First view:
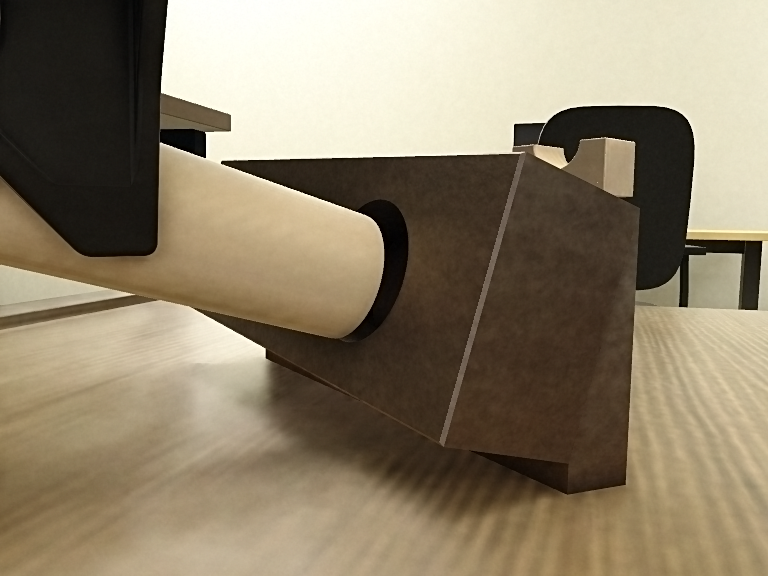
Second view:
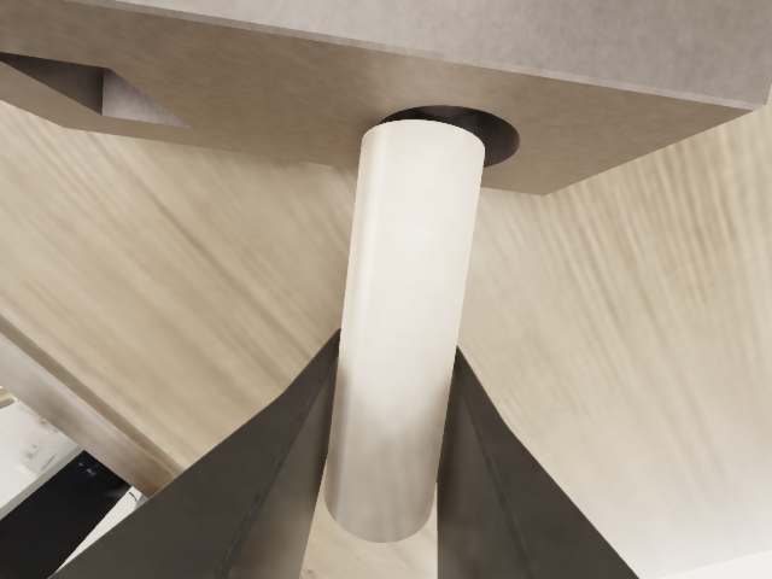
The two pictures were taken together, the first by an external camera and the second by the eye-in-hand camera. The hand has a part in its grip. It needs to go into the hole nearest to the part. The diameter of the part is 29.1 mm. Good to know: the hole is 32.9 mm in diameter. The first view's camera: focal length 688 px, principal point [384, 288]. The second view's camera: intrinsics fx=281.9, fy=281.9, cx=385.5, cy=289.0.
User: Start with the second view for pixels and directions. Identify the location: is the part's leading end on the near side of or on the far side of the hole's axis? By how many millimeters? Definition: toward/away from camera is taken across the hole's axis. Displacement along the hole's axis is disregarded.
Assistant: 1.6 mm to the far side
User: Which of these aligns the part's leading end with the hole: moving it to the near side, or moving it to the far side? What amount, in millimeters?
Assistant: 1.6 mm to the near side
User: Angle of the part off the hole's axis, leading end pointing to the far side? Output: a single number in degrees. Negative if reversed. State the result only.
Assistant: 0
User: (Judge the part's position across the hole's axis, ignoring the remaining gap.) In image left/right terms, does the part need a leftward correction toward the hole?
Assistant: No
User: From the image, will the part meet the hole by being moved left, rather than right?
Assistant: No
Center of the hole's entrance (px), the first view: [362, 270]
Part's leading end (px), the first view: [346, 276]
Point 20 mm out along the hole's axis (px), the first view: [283, 246]
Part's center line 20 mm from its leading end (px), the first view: [268, 253]
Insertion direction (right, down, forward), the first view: [0.80, 0.23, 0.56]
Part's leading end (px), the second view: [422, 150]
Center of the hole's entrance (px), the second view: [443, 145]
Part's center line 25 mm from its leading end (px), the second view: [408, 254]
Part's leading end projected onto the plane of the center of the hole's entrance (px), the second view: [422, 146]
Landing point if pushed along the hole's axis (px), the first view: [349, 277]
